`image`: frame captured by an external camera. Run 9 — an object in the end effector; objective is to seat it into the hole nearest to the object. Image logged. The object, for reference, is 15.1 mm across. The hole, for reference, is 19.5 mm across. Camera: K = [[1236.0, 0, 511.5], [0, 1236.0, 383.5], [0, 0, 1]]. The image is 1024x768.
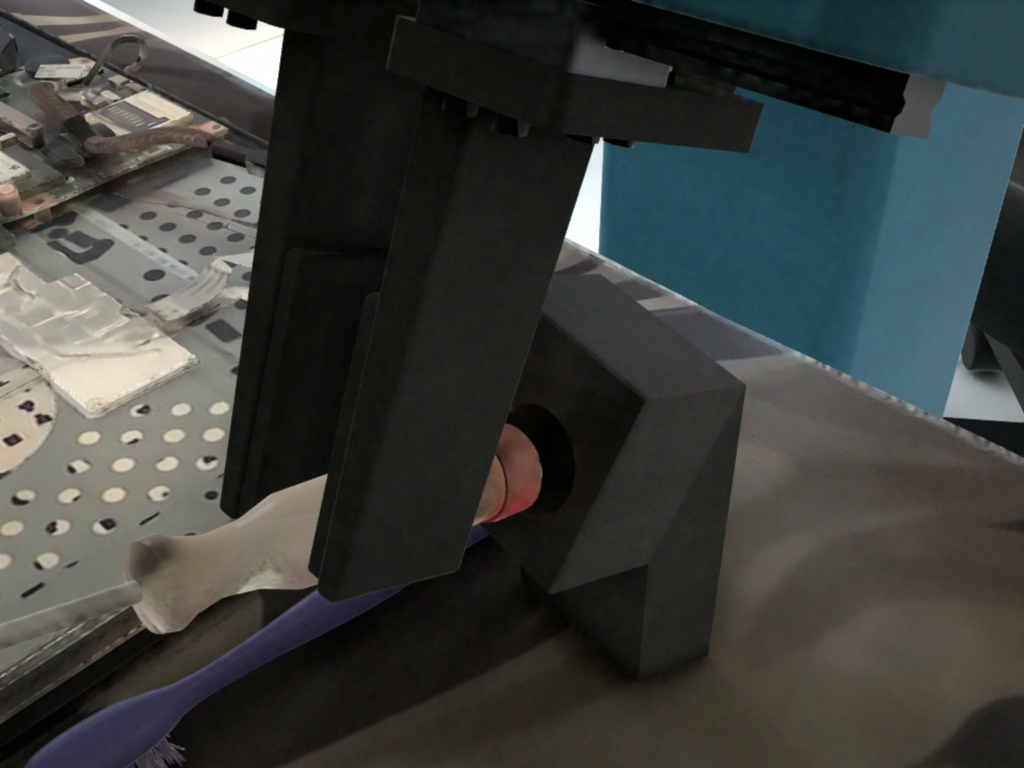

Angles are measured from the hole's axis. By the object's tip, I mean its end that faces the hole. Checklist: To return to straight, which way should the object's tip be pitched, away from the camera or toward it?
The tip should be pitched 5° away from the camera.
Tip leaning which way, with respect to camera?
Toward the camera.
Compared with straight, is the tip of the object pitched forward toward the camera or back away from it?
The tip is pitched forward toward the camera.
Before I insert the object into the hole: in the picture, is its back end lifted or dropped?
Dropped
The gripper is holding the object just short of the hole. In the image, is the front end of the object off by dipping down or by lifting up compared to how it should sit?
up
